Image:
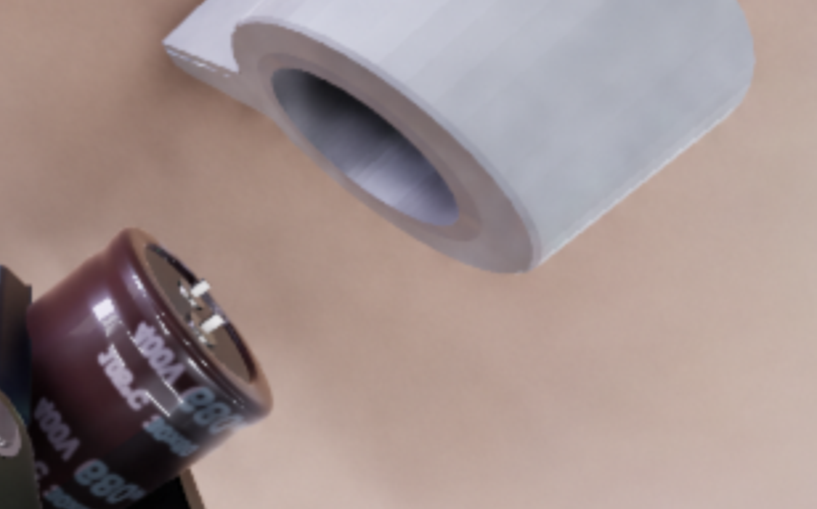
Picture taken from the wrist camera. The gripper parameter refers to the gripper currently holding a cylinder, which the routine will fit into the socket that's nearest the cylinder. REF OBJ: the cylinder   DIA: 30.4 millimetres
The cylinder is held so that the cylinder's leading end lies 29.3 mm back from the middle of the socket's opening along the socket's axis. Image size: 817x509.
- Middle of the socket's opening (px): (354, 145)
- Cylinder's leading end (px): (213, 297)
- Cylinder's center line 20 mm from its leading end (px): (105, 377)
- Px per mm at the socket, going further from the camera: 2.1
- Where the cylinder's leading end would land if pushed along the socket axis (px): (384, 149)

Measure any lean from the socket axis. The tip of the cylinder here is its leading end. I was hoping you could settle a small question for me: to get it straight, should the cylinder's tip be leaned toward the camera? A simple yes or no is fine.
No

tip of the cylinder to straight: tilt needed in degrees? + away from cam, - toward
+7°

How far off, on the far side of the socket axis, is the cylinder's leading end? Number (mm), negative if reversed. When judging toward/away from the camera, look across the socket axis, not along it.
-7.1

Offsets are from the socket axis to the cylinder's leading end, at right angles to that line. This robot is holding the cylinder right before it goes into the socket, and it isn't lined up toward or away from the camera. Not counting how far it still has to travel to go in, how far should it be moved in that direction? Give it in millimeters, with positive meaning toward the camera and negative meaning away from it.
-7.1 mm

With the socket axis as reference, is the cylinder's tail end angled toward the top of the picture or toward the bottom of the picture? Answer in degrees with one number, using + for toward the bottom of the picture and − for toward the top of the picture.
-4

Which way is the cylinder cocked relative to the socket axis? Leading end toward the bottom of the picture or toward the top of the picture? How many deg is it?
Down, 4°
